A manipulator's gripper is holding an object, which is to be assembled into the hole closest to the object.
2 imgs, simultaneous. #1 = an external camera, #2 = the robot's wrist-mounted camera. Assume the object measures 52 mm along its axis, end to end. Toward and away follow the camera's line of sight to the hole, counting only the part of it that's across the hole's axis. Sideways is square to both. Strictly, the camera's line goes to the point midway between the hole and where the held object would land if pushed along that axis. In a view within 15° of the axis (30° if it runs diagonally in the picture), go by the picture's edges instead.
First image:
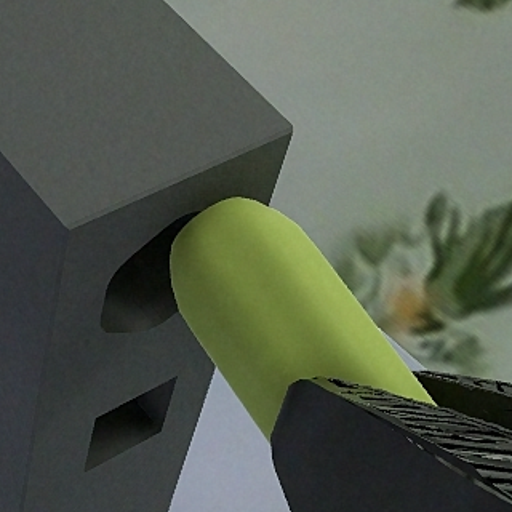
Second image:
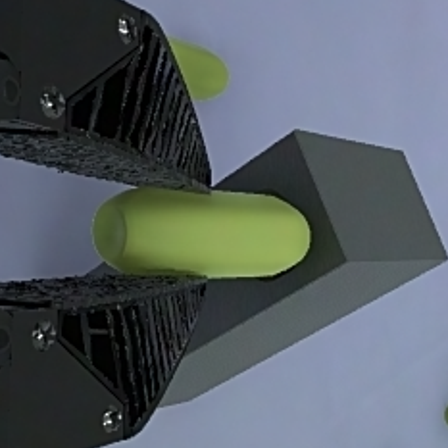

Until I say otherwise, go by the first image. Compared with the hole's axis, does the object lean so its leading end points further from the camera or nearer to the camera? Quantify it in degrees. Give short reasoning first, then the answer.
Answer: If it were straight, the object would be seen about 63° from end-on
It's seen about 67° from end-on
Its rear end leans 67 - 63 = 4° further from the camera, so its leading end points nearer to the camera
=> nearer, 4 deg
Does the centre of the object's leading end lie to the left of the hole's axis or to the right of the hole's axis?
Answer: right
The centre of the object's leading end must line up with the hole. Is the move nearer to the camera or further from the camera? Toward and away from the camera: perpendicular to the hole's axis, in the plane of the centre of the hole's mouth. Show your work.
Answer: The first image: leading end at (209, 227), hole at (169, 273)
The second image: leading end at (293, 236), hole at (266, 235)
Let g be the gap along the axis, d the offset away from the first image's camera, and s the offset to the right in the first image
s ≈ 8.8 mm
In the first image it looks -1.2 mm out along the axis: 0.9 g + 0.44 d - 0.01 s = -1.2
In the second image it looks 0.1 mm across the axis (down is positive): 0.88 d + 0.47 s = 0.1
Solving: g = 1.0 mm, d = -4.6 mm
=> further
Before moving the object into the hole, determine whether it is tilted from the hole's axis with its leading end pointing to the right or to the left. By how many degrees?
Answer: right, 7 deg
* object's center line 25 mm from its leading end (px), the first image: (307, 363)
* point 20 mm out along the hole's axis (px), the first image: (254, 368)
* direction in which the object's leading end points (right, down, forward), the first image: [-0.50, -0.77, 0.39]
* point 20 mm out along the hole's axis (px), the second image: (212, 234)
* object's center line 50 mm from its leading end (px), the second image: (118, 231)
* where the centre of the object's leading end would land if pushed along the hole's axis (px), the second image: (295, 236)
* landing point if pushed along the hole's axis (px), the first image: (204, 222)
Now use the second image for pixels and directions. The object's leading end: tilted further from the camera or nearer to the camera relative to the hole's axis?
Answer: nearer
